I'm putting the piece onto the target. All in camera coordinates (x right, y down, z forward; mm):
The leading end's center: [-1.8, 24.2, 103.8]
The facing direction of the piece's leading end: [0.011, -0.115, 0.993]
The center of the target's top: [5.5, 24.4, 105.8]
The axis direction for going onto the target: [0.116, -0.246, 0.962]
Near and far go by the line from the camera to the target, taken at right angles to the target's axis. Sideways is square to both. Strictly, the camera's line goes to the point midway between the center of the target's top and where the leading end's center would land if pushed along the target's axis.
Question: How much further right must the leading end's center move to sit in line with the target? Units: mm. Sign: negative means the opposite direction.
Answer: 7
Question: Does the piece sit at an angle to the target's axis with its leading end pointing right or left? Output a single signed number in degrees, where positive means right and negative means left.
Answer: -4
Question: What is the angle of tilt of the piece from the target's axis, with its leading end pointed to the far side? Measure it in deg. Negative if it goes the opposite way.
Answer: 9
